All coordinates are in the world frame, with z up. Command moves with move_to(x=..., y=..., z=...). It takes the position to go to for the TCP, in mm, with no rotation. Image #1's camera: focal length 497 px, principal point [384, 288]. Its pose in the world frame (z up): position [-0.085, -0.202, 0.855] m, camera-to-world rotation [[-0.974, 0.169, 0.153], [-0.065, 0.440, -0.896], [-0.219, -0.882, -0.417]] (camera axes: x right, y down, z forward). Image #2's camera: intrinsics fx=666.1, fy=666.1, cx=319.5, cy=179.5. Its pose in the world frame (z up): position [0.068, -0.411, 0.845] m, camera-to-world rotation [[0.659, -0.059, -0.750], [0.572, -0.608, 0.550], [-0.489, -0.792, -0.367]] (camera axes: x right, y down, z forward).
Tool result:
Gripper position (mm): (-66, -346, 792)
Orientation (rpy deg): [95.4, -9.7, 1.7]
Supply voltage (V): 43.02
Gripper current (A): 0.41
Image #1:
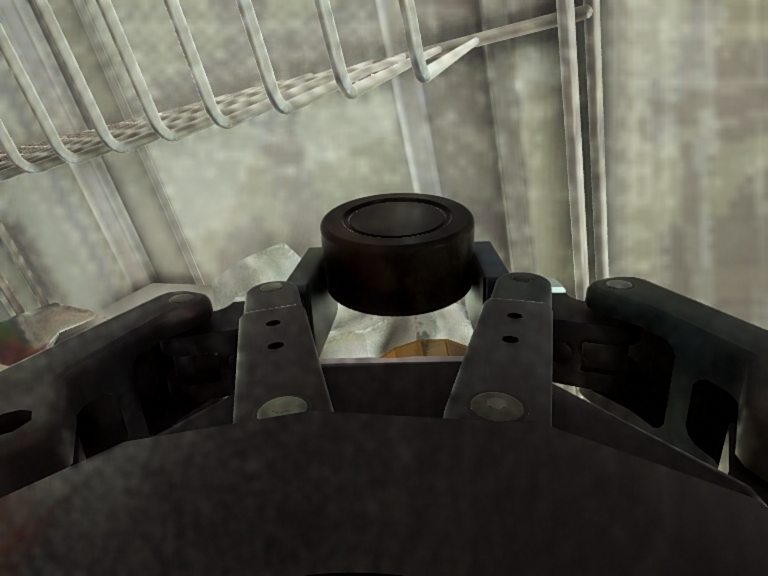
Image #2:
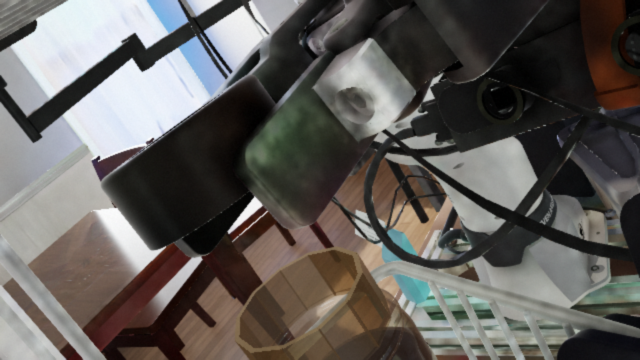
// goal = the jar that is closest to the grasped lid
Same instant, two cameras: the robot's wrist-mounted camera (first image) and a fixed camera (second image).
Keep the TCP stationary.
move_to(x=-66, y=-346, z=792)
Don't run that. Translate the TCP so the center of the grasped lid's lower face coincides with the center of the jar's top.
move_to(x=-66, y=-346, z=758)
